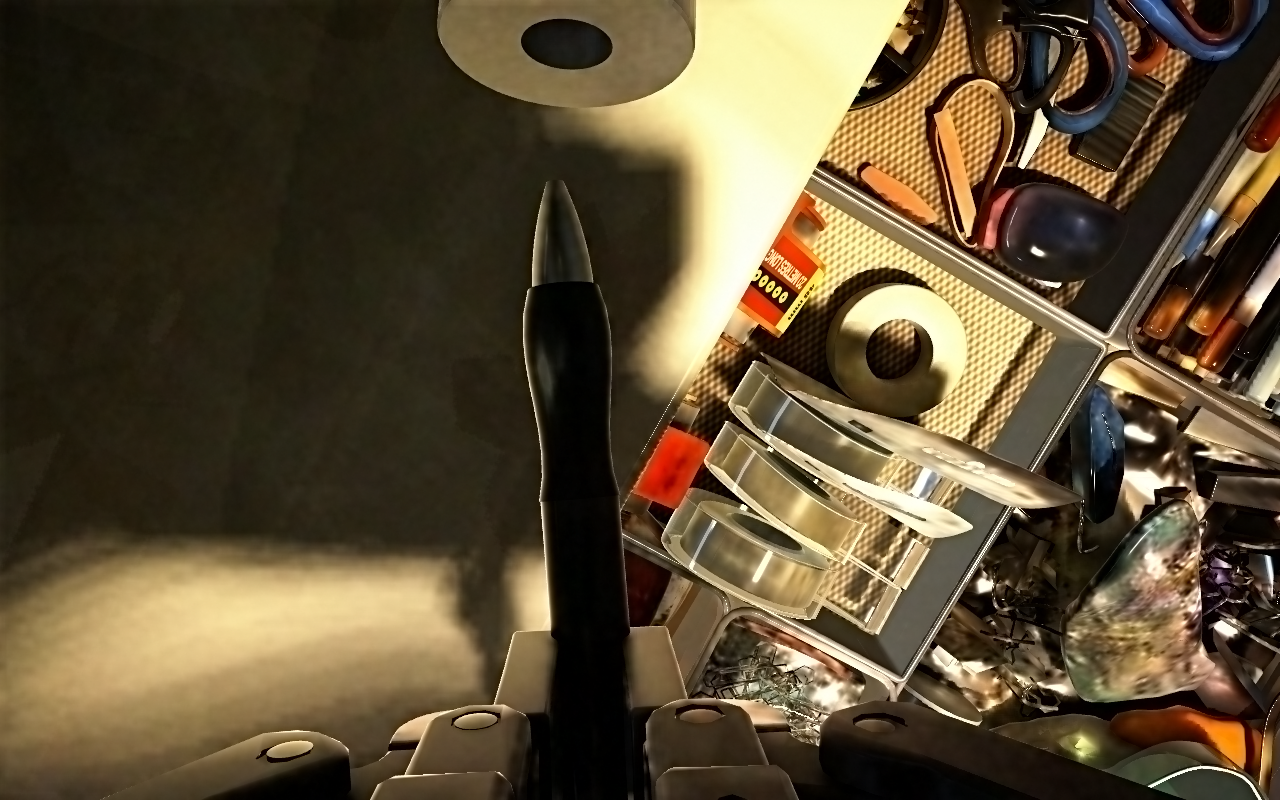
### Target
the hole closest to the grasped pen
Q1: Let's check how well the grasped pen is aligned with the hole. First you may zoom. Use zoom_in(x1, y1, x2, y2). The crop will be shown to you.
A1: zoom_in(280, 0, 870, 590)
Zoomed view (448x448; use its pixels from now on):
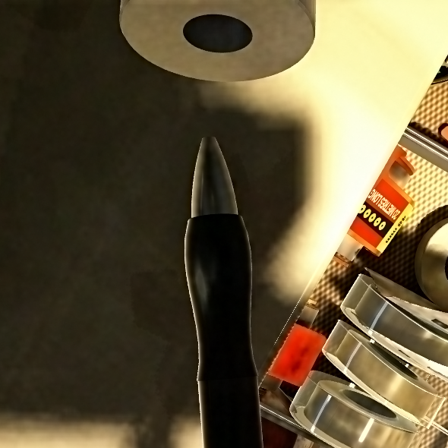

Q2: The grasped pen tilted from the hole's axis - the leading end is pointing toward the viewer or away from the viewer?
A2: toward

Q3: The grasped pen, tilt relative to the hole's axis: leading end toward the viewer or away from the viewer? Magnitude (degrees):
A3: toward, 9 degrees

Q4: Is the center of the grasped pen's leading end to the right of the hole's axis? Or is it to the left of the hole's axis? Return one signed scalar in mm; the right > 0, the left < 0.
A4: -1

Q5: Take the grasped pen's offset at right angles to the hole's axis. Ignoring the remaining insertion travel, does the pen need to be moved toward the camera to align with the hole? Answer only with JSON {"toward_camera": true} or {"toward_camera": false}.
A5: {"toward_camera": true}

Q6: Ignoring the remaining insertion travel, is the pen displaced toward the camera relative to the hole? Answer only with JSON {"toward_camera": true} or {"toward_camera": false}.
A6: {"toward_camera": false}

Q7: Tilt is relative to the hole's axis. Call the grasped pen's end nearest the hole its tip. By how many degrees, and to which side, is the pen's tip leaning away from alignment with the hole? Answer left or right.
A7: 7 degrees, left

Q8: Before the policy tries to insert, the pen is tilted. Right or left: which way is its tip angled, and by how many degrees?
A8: Left, 7 degrees

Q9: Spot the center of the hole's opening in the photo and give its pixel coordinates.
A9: (217, 34)

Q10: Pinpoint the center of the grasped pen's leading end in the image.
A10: (208, 136)

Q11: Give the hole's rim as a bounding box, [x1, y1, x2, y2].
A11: [183, 14, 252, 52]

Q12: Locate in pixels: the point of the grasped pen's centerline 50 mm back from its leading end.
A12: (227, 388)

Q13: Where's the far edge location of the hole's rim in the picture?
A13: (216, 52)

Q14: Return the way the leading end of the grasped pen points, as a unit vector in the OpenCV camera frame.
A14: [-0.08, -0.99, 0.07]

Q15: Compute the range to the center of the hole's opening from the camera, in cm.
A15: 17.0 cm

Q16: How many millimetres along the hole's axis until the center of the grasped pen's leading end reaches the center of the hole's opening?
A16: 19 mm

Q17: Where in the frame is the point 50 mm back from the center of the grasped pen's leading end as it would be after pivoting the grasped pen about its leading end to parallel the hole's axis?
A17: (195, 386)

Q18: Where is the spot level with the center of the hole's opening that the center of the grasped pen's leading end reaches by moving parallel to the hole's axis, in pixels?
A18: (213, 50)
